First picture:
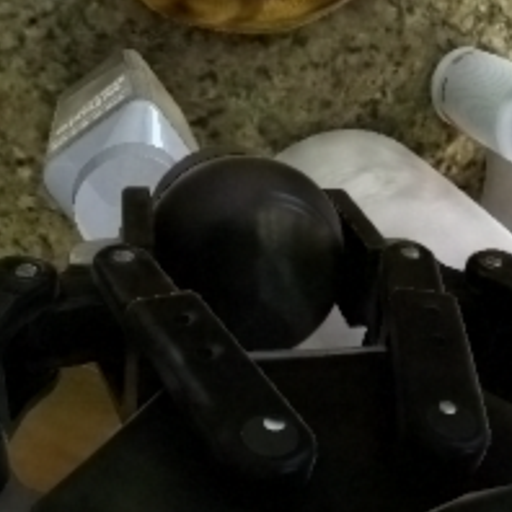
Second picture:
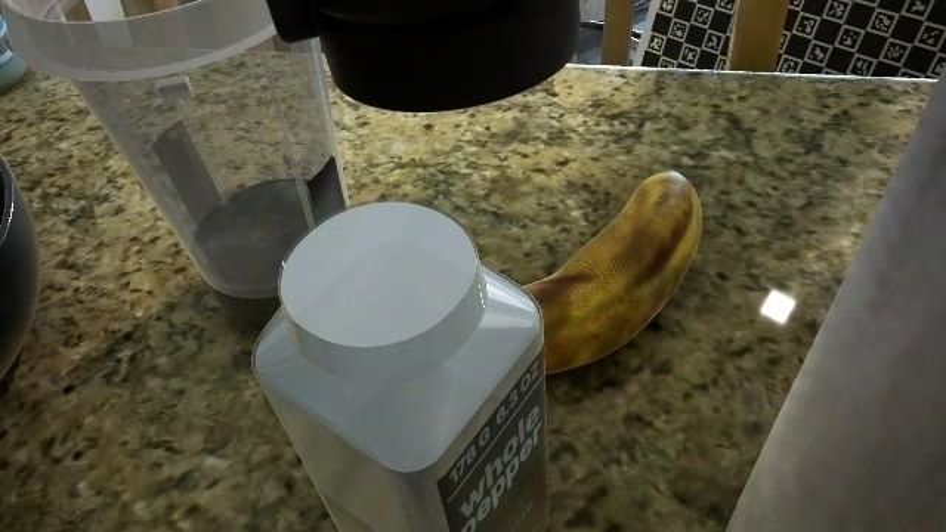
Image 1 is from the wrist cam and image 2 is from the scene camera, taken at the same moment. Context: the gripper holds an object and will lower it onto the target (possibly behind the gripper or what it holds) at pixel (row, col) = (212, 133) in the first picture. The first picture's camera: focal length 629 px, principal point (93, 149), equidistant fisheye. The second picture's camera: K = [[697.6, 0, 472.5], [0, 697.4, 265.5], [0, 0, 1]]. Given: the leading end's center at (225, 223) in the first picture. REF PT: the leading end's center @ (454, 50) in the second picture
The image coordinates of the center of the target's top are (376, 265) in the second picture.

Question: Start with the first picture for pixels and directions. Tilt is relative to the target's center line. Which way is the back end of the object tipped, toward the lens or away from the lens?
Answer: Toward the lens
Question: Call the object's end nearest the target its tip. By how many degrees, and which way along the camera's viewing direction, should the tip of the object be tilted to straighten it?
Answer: 6° toward the camera
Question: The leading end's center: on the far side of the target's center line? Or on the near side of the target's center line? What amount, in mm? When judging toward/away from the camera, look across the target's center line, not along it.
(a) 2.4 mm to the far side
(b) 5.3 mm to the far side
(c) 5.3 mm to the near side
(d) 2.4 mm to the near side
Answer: c
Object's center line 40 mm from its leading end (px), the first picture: (253, 281)
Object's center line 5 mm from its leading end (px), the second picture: (450, 24)
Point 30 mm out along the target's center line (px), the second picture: (346, 150)
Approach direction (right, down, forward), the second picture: [0.08, 0.68, 0.73]
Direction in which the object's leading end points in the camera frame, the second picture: [0.14, 0.74, 0.65]
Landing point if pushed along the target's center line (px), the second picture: (471, 197)
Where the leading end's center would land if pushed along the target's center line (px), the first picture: (205, 177)
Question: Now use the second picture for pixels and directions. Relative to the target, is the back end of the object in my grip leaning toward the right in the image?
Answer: No
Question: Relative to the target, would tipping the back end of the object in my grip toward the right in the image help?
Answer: Yes
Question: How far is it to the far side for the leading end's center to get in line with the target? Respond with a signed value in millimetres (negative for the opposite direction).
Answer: -15.8
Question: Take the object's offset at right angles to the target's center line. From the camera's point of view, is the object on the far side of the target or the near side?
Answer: The far side
